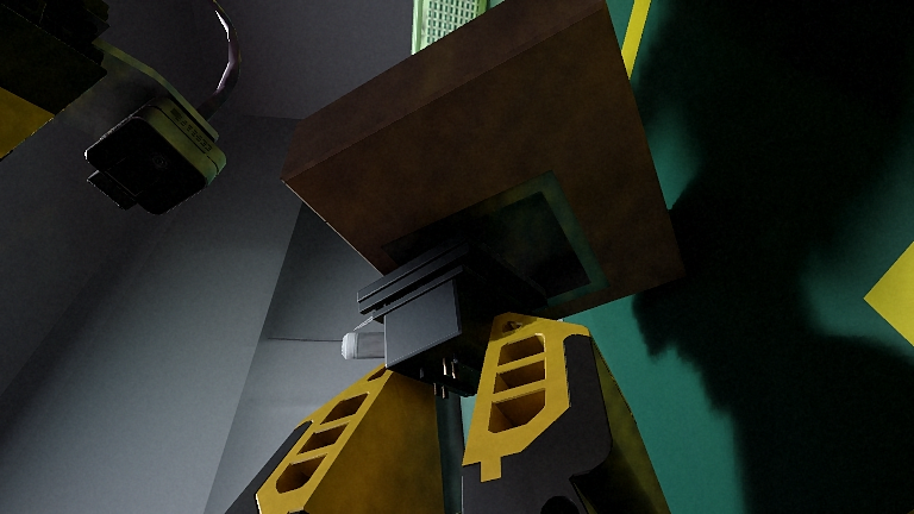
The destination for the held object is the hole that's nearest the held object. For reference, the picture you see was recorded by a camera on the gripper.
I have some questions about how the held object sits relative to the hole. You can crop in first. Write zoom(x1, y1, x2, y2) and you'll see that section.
zoom(230, 14, 730, 514)
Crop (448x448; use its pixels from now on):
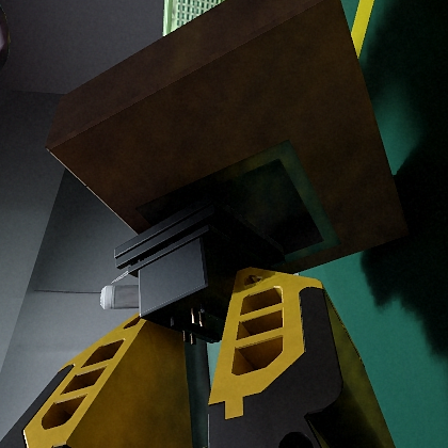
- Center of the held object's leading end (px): (201, 247)
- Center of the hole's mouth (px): (244, 227)
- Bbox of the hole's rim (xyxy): [156, 157, 324, 278]
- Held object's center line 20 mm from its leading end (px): (207, 297)
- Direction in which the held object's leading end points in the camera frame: [-0.11, -0.80, 0.59]
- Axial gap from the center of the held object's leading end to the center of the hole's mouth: 3.9 mm
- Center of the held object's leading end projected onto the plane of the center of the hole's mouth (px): (200, 238)
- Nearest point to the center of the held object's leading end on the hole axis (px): (246, 235)
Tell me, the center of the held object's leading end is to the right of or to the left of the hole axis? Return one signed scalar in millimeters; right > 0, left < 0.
-16.4
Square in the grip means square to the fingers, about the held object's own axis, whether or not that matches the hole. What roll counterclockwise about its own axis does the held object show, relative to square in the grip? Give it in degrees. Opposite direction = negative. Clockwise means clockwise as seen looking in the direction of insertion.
+10
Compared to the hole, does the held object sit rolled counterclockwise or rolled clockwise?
Counterclockwise
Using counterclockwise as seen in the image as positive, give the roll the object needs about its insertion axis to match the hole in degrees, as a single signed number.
-10
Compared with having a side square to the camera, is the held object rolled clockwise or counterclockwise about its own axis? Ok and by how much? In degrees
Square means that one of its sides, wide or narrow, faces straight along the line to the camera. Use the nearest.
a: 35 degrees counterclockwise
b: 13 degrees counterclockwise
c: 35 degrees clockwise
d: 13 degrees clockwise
a
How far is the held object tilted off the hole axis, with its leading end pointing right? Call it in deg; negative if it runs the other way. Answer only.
-2
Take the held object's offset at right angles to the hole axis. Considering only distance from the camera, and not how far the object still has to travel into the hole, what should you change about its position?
Move it closer to the camera
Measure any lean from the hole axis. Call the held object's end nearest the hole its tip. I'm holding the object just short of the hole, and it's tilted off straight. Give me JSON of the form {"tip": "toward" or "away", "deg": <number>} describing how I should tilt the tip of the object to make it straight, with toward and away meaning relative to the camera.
{"tip": "away", "deg": 7}
